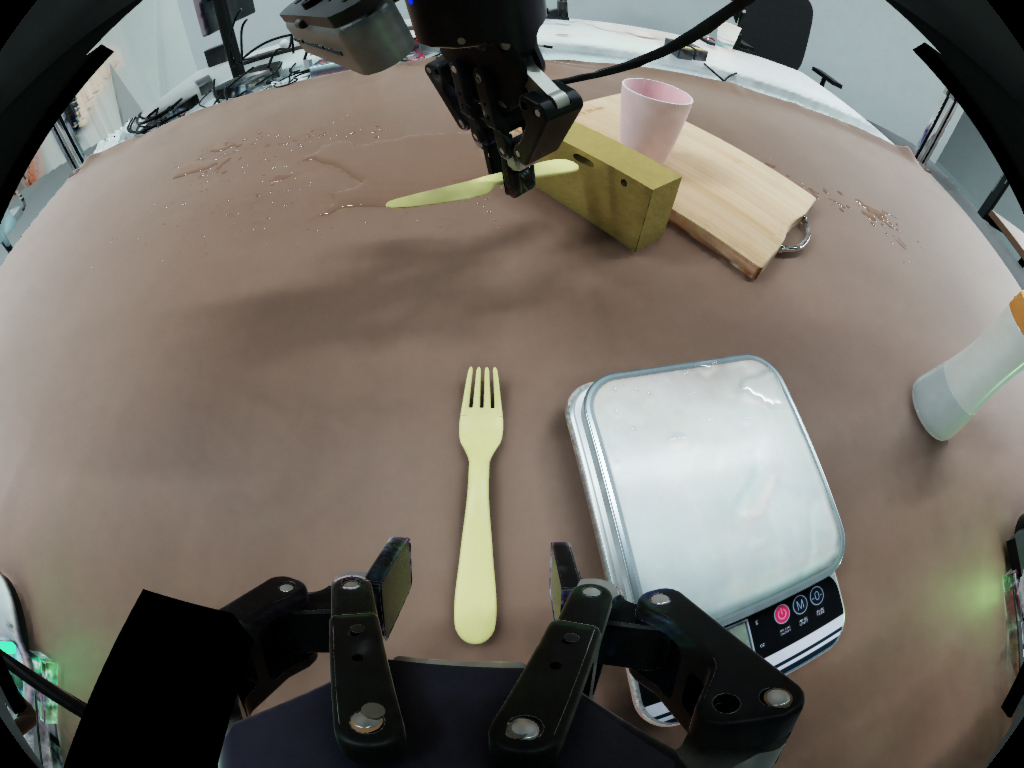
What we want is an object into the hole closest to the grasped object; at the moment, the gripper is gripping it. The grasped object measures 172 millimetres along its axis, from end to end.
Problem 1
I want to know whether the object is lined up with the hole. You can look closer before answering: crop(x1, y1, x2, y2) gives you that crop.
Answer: crop(520, 120, 620, 220)
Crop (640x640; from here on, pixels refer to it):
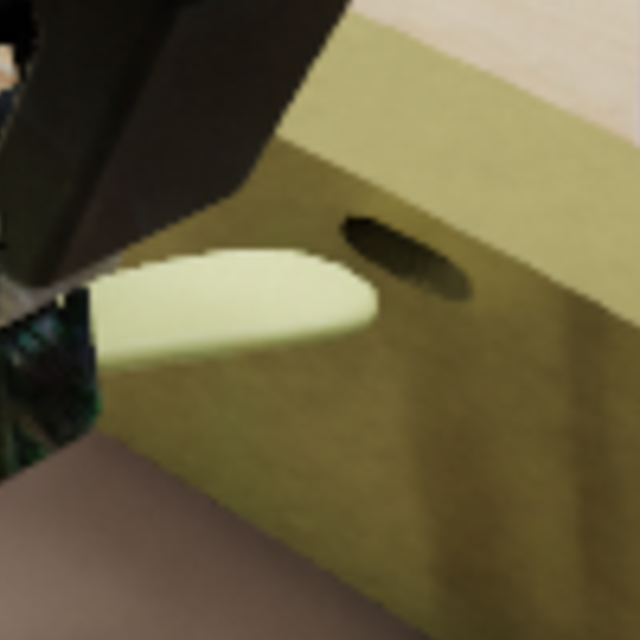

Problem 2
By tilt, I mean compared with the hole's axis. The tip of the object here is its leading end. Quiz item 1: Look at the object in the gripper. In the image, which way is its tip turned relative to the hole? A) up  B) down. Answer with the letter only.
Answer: B

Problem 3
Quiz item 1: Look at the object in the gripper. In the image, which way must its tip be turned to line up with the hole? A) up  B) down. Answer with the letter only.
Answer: A

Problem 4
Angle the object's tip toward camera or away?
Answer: toward

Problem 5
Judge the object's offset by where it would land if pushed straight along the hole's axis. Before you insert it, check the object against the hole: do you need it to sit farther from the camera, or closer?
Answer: Closer

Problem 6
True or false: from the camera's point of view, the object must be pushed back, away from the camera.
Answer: False
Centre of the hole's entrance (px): (405, 257)
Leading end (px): (350, 282)
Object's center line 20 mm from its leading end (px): (247, 299)
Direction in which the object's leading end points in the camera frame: [0.75, -0.45, 0.48]
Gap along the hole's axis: 8.6 mm
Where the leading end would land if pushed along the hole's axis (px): (394, 266)
